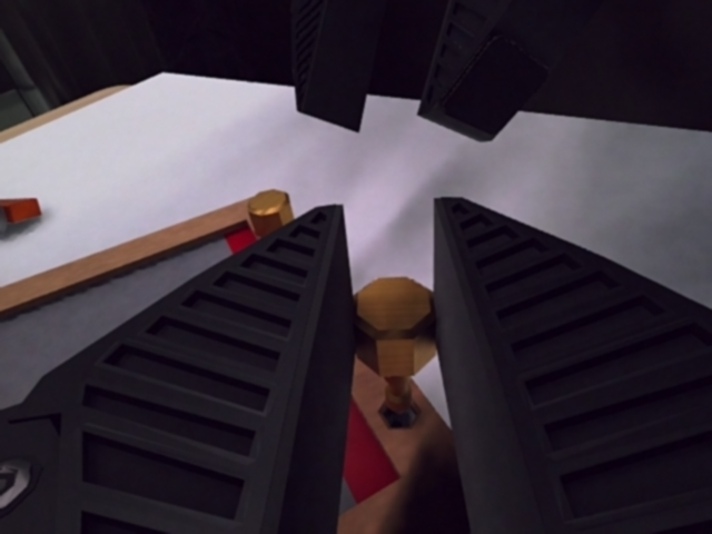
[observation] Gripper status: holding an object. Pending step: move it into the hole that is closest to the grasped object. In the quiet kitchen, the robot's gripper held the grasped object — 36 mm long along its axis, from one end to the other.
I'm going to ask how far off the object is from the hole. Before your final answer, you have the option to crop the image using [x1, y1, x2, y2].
[360, 340, 500, 480]
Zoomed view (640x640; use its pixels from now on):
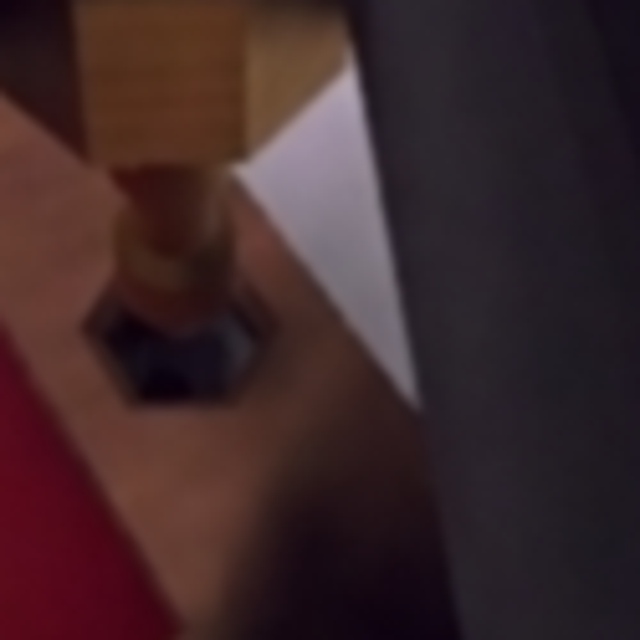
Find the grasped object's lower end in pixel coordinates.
(179, 316)
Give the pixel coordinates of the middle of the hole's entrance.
(179, 326)
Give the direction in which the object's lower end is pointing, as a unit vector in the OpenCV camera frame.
[0.10, 0.74, 0.67]
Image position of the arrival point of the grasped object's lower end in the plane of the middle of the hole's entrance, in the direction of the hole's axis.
(180, 325)
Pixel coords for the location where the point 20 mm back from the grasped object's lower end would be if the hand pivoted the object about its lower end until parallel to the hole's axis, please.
(156, 77)
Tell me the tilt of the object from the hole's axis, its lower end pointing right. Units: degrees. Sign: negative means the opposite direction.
-1
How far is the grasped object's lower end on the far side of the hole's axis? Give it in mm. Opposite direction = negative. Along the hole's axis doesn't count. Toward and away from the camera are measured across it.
0.1
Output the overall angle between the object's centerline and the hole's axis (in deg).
1°
